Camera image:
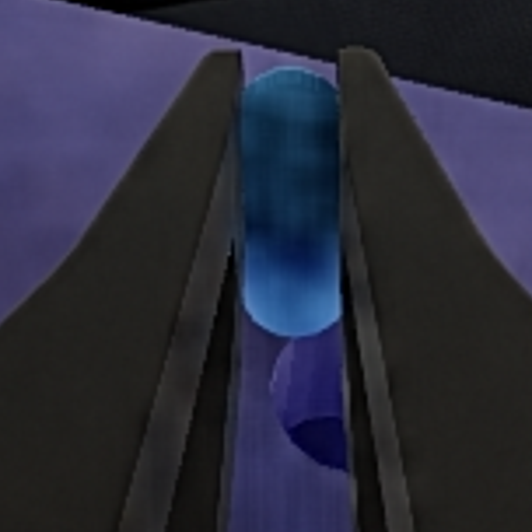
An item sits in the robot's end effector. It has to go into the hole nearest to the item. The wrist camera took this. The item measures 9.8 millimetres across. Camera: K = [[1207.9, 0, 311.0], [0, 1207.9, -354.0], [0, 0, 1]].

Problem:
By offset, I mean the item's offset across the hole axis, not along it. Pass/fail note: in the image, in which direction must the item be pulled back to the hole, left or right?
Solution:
Right
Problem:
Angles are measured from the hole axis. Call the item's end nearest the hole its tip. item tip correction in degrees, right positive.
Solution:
-7
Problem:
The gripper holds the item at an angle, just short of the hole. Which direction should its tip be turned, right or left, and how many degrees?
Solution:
Left, 7 degrees
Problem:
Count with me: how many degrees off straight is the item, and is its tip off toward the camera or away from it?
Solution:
2 degrees, away from the camera.
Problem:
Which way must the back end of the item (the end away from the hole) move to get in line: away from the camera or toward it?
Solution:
Away from the camera
